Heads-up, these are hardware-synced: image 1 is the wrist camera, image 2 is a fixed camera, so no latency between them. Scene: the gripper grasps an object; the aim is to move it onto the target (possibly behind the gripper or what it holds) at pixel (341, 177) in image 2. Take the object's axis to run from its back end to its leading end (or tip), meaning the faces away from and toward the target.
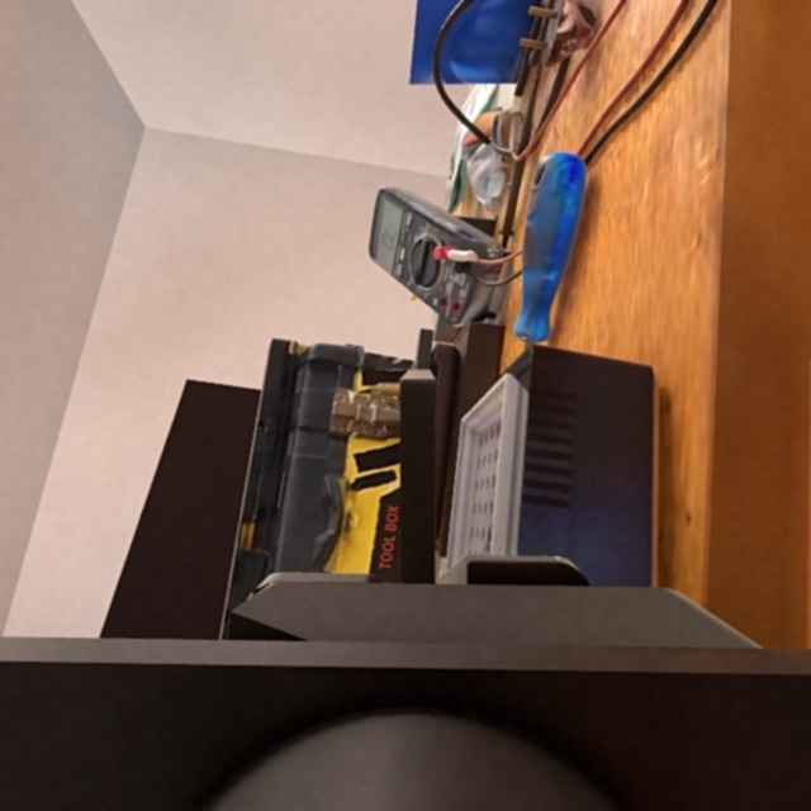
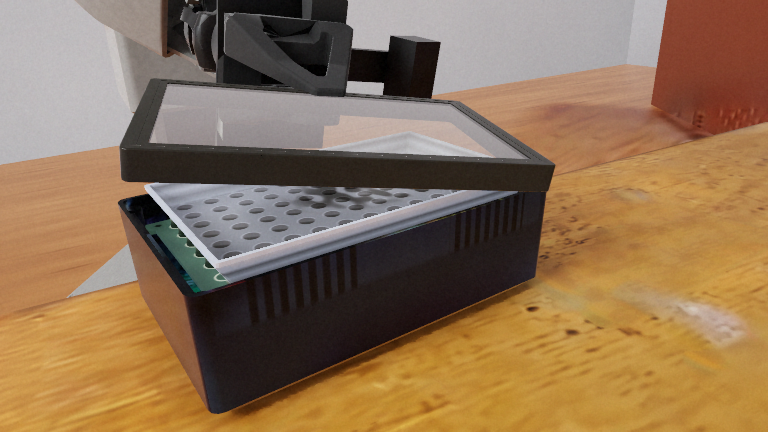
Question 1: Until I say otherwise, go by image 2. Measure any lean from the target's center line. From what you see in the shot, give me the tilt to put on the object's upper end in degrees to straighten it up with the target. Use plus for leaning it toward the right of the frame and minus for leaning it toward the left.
-9°

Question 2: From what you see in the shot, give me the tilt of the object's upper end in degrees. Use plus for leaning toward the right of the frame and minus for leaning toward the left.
9°

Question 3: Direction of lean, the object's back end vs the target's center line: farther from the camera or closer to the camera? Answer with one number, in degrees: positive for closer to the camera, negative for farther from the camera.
2

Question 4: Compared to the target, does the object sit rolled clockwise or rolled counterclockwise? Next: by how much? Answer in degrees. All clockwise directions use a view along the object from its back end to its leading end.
Clockwise, 19 degrees

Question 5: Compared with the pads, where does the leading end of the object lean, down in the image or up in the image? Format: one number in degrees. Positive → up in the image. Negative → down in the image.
-90

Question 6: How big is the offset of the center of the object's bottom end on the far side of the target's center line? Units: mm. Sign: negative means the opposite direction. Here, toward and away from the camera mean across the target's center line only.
3.0

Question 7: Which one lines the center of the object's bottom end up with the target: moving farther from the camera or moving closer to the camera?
Closer

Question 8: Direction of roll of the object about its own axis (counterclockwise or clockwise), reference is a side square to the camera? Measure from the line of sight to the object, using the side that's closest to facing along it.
Counterclockwise
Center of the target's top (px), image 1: [464, 560]
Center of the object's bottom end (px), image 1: [431, 555]
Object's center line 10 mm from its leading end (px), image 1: [405, 555]
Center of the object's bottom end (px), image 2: [333, 143]
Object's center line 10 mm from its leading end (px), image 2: [336, 117]
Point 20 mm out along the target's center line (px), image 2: [338, 127]
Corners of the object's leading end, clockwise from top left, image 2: [151, 101], [455, 120], [551, 192], [119, 182]
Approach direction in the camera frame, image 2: [0.03, 0.92, 0.39]
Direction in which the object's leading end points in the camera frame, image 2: [-0.13, 0.90, 0.40]
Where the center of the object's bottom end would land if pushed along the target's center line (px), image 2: [336, 175]
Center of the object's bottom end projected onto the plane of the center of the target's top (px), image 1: [466, 560]

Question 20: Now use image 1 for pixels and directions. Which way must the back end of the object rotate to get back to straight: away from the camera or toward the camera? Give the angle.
Toward the camera, 7°

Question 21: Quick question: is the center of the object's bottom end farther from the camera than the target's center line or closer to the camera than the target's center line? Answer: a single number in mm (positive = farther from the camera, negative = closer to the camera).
-3.6
